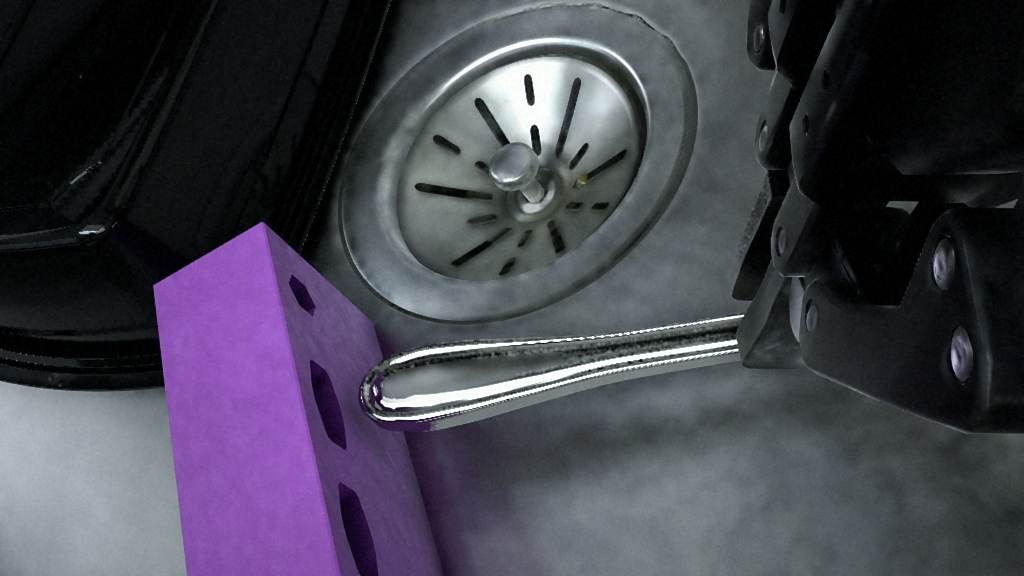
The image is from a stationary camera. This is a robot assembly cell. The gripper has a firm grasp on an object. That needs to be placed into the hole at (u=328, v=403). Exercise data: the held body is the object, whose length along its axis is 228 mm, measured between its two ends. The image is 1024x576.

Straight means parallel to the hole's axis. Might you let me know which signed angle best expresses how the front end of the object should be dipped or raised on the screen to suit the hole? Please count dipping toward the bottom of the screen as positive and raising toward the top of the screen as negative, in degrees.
+18°

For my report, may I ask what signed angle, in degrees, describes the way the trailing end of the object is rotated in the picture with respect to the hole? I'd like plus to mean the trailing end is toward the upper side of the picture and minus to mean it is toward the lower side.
-18°

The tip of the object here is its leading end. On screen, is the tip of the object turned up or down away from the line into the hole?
up

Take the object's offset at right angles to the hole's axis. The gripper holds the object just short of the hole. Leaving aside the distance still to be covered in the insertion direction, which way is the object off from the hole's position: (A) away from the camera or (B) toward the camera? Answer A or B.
A

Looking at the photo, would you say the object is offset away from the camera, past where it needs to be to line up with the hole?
Yes

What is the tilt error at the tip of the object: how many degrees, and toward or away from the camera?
9° away from the camera
